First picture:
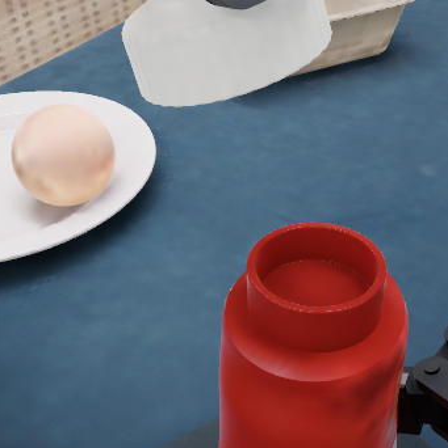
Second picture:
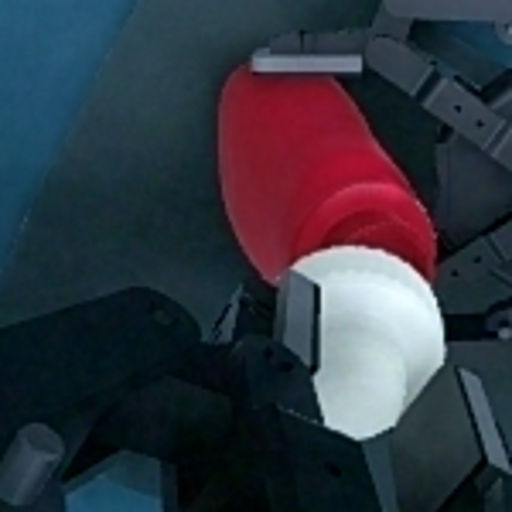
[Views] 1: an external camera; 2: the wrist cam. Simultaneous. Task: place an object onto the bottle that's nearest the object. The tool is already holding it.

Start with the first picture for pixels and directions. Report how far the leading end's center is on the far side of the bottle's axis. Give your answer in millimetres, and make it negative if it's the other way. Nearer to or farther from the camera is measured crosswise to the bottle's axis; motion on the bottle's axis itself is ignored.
13

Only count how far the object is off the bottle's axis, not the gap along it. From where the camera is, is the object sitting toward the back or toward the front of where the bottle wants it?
back

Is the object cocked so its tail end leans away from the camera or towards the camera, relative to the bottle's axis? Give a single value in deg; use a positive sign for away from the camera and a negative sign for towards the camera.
5

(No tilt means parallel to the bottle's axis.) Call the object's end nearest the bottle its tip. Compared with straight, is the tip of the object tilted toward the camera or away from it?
The tip is tilted 5° toward the camera.

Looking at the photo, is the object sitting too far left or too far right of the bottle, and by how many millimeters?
Too far left, 16 mm

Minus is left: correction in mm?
16 mm

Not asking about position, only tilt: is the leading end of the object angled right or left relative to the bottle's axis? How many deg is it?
14° right

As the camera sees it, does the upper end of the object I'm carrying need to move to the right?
Yes
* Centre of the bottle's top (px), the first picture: (315, 263)
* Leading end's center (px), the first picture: (234, 61)
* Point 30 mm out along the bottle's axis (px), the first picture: (320, 143)
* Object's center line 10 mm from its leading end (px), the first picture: (219, 12)
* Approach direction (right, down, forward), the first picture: [0.07, 0.78, 0.62]
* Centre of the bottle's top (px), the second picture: (381, 277)
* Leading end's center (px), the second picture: (350, 330)
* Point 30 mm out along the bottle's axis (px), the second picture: (421, 324)
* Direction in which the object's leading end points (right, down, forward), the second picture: [-0.01, -0.28, 0.96]
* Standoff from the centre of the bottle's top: 41 mm
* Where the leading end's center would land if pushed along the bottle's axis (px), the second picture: (304, 263)
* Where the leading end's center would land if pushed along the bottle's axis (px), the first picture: (241, 226)
